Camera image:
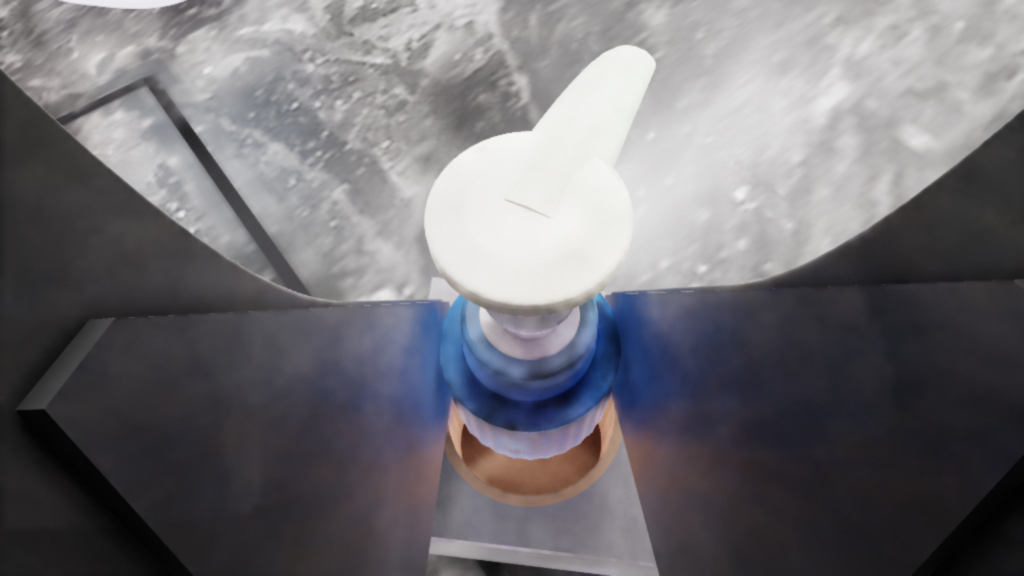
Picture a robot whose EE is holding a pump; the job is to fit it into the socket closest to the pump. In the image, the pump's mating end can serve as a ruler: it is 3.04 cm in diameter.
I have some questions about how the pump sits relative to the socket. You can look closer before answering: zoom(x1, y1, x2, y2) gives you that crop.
zoom(240, 46, 770, 576)
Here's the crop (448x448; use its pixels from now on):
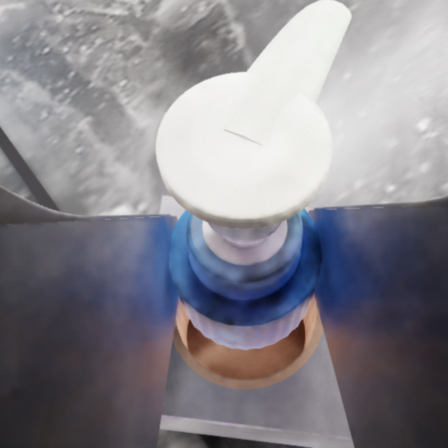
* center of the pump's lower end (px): (246, 283)
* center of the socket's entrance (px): (245, 306)
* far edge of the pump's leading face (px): (246, 224)
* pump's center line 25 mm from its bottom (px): (245, 239)
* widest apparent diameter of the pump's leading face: 133 px
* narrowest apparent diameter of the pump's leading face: 125 px
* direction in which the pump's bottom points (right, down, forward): [0.03, 0.47, 0.88]
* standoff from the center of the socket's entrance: 8 mm
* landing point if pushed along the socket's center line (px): (246, 294)

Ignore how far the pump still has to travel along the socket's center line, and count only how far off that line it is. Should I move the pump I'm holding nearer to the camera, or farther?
I should move it nearer.

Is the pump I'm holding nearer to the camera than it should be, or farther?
It's farther than it should be.
